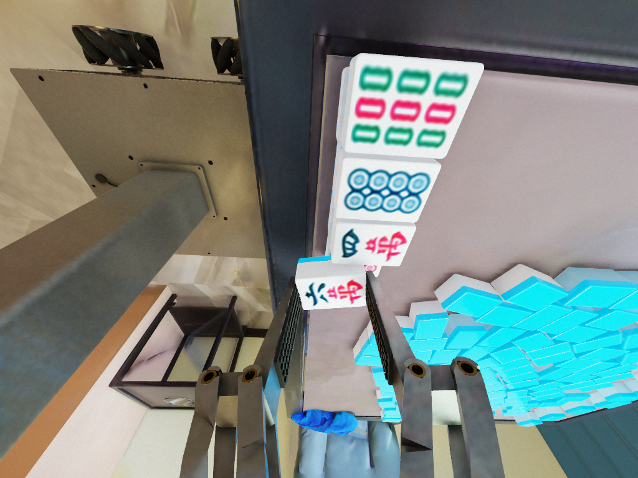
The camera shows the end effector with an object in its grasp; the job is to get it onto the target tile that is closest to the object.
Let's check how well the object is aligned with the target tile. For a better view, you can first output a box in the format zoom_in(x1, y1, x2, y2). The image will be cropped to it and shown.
zoom_in(240, 190, 430, 380)
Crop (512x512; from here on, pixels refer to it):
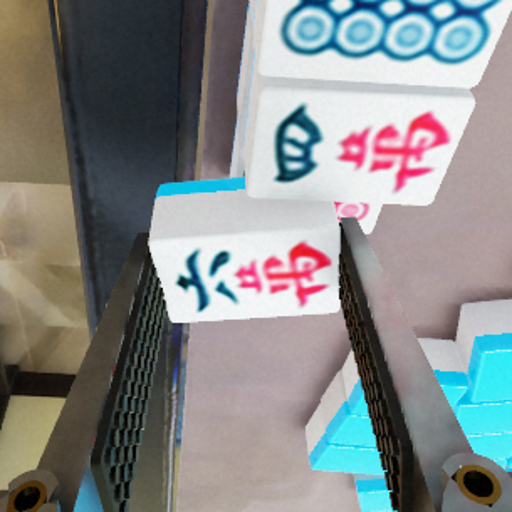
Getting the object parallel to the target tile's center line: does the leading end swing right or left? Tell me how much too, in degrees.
left, 0.2°
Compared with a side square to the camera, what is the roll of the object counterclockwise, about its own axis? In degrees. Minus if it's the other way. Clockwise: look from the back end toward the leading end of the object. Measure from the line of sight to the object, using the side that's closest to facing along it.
+3.9
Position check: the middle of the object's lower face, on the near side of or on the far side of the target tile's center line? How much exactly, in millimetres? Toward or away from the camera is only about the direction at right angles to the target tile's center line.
near side, 3.9 mm
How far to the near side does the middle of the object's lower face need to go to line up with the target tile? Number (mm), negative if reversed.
-3.9
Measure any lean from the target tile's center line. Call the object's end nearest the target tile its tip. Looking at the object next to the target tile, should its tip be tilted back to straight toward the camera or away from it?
Its tip should be tilted back toward the camera.
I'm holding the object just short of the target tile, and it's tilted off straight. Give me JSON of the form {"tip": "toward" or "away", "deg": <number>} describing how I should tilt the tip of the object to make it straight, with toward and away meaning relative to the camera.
{"tip": "toward", "deg": 3.7}
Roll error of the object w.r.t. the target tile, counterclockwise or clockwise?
counterclockwise
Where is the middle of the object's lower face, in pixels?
(245, 217)
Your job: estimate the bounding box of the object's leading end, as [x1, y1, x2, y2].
[158, 167, 326, 260]
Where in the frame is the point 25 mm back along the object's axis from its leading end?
(248, 278)
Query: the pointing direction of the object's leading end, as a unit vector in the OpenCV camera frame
[0.02, -0.57, 0.82]
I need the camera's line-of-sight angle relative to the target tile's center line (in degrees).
46.0°
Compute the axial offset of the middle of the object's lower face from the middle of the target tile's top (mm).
10.3 mm
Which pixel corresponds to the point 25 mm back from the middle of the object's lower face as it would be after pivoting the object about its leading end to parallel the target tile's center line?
(249, 282)
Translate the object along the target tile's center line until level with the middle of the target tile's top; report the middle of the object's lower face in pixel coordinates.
(244, 194)
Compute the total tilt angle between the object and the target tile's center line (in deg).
3.7°
